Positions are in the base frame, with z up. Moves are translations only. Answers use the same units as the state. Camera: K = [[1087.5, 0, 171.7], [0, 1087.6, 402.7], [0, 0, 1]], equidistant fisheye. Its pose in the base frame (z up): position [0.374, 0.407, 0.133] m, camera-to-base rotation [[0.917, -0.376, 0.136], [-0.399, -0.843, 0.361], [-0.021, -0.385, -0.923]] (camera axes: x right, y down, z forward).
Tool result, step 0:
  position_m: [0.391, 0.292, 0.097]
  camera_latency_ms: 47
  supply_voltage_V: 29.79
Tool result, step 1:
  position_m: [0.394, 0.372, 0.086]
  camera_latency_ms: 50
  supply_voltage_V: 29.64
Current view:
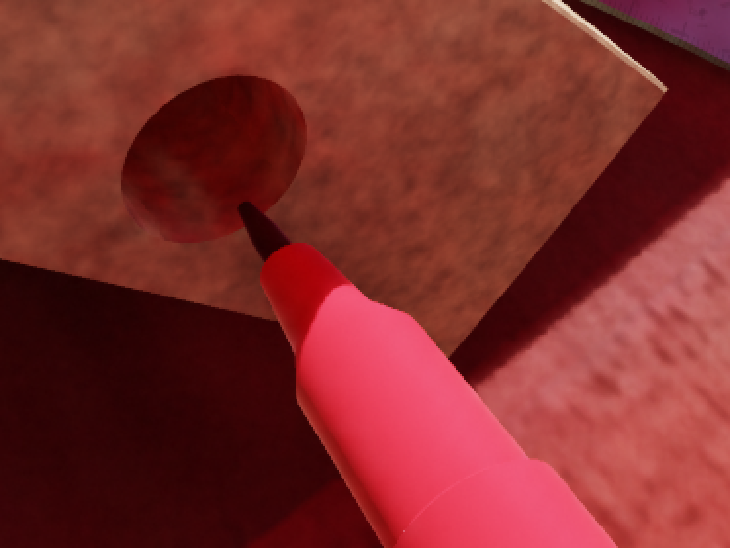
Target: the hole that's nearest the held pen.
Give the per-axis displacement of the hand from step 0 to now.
[0.003, 0.080, -0.011]
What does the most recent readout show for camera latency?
50 ms
